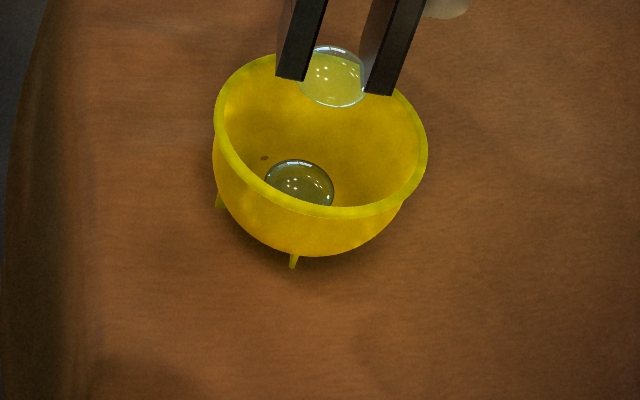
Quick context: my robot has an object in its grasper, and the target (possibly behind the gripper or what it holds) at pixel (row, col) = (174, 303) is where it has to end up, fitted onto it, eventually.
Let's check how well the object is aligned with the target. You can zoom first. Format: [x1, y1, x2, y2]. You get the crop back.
[200, 0, 440, 240]
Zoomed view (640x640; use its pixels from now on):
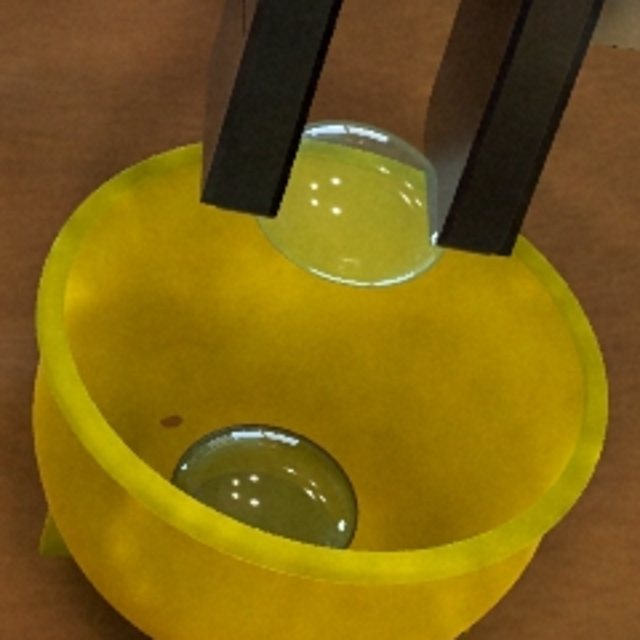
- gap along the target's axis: 0.035 m
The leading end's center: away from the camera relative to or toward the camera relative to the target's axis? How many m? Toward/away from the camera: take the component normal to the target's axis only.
0.001 m away
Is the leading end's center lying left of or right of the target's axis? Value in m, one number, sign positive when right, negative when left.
-0.002
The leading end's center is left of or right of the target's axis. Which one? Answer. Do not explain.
left
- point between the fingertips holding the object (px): [352, 167]
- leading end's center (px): [345, 221]
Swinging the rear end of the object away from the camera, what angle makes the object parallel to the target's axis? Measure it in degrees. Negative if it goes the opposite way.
2.1
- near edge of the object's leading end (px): [321, 290]
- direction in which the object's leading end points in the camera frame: [-0.25, 0.60, 0.76]
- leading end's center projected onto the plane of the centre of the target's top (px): [266, 452]
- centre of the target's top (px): [277, 466]
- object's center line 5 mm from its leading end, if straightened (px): [357, 186]
